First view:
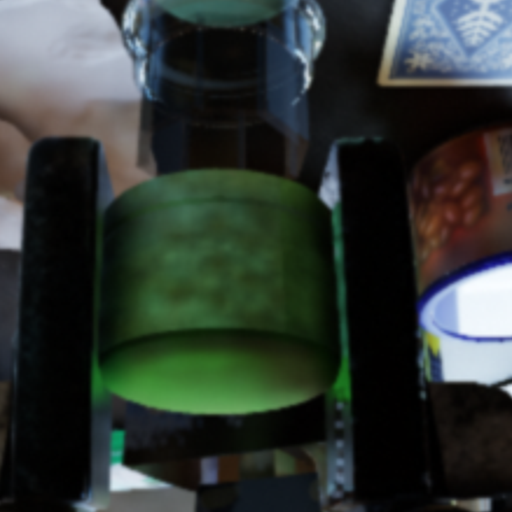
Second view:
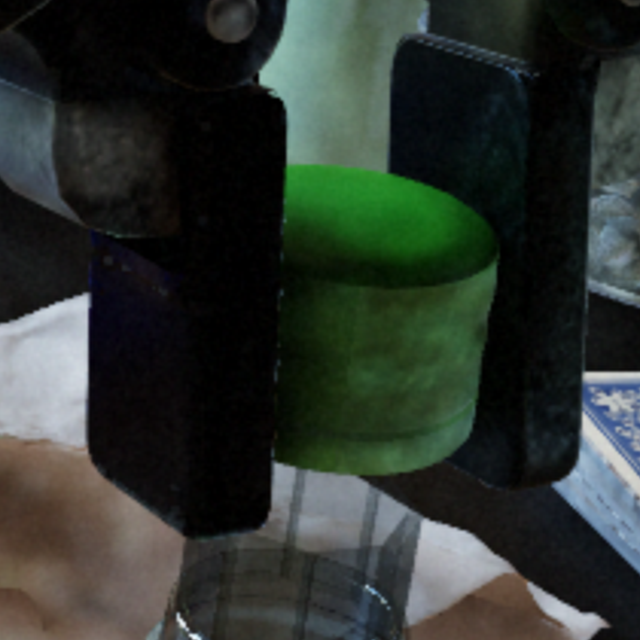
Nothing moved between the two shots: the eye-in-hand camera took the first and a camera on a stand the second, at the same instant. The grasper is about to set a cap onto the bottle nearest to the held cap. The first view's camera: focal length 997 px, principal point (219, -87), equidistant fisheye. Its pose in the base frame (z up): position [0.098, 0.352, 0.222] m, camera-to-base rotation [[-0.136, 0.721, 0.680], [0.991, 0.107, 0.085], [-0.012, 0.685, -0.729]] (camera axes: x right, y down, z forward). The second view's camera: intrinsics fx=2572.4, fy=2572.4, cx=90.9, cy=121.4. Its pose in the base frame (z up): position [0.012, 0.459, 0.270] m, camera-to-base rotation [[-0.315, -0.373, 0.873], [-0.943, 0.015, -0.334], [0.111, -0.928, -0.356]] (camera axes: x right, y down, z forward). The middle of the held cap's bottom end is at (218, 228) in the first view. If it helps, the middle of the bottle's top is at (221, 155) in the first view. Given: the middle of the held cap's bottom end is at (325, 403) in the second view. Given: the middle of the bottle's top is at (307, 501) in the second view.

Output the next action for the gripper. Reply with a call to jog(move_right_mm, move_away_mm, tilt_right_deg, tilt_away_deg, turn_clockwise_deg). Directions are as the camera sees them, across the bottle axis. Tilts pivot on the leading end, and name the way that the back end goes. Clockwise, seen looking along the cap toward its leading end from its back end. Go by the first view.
jog(0.2, 0.0, -1, 0, 0)
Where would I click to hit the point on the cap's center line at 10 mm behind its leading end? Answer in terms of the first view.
(218, 310)
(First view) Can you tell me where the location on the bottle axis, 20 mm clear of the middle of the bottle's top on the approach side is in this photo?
(218, 313)
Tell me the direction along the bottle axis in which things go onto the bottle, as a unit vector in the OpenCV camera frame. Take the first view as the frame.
[0.01, -0.68, 0.73]
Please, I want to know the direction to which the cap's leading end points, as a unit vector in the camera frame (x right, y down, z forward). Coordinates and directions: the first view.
[0.00, -0.68, 0.73]
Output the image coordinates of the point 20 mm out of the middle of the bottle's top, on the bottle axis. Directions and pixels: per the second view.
(340, 298)
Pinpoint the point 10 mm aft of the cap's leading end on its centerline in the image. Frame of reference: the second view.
(340, 301)
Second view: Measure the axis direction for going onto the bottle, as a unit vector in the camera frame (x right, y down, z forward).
[-0.11, 0.93, 0.36]
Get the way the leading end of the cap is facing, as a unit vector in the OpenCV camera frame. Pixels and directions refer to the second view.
[-0.10, 0.93, 0.36]
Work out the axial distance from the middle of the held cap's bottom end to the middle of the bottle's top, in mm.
9.8
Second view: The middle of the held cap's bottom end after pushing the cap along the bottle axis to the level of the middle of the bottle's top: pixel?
(309, 500)
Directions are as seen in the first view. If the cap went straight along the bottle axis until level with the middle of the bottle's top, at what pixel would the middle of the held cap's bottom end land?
(219, 155)
